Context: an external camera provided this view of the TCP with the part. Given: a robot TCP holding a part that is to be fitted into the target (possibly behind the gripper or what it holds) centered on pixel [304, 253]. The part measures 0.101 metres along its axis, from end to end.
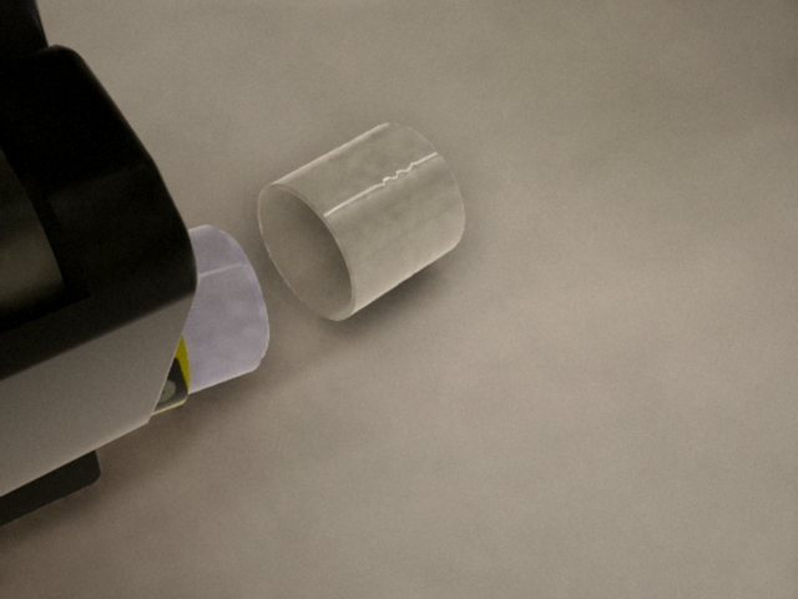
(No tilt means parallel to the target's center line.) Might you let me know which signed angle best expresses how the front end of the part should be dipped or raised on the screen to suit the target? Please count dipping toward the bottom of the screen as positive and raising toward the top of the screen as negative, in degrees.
-12°
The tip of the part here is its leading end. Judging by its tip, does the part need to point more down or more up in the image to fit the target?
up
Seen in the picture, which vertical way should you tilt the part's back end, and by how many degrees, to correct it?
Down, 12°
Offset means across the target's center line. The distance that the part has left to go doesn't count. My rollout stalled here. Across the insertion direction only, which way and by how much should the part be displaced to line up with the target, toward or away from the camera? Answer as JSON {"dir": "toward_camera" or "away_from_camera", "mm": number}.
{"dir": "away_from_camera", "mm": 6}
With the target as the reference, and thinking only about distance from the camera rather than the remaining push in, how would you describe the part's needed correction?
Further from the camera
